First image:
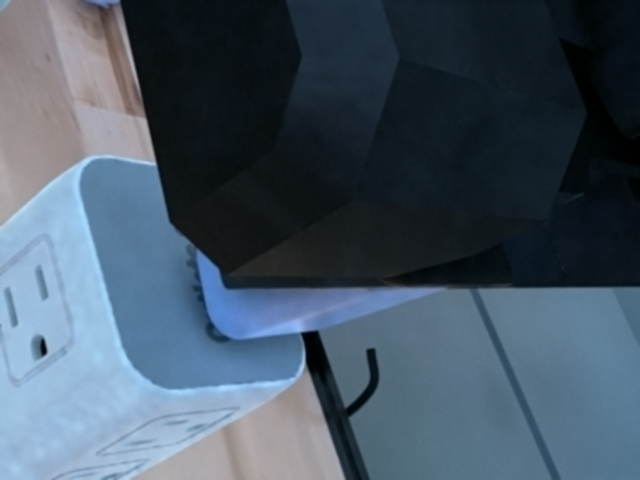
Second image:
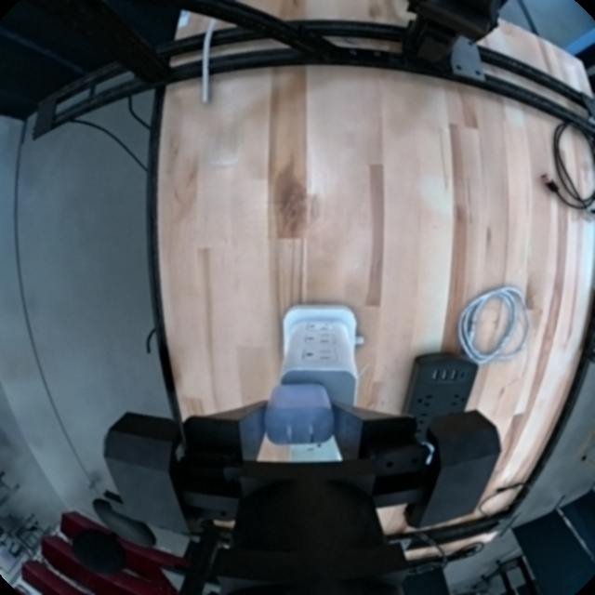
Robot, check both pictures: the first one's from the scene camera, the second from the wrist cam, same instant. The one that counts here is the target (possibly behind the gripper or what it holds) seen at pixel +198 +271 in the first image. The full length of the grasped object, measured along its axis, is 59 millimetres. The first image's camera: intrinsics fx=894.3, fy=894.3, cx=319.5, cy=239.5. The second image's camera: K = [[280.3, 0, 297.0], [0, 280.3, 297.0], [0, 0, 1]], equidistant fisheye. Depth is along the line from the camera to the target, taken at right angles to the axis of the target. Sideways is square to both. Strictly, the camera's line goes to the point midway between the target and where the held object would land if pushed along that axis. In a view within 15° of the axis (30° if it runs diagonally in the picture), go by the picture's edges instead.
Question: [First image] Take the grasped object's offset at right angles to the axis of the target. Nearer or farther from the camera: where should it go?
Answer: nearer

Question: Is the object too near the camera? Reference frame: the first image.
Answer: No

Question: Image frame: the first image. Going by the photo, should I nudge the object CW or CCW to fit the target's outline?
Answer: Nudge it 2° CW.

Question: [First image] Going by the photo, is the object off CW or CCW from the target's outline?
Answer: It's off 2° CCW.

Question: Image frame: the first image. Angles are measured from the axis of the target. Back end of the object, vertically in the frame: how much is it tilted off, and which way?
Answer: 8°, down

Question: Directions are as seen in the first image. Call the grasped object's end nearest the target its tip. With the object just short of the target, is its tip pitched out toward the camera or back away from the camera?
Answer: Back away from the camera

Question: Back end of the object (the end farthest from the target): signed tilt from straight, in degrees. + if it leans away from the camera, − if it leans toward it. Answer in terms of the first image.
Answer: -10°

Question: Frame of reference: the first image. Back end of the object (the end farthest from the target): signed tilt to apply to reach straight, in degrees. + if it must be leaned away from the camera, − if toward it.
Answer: 10°

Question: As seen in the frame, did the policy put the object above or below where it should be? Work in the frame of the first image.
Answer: Below
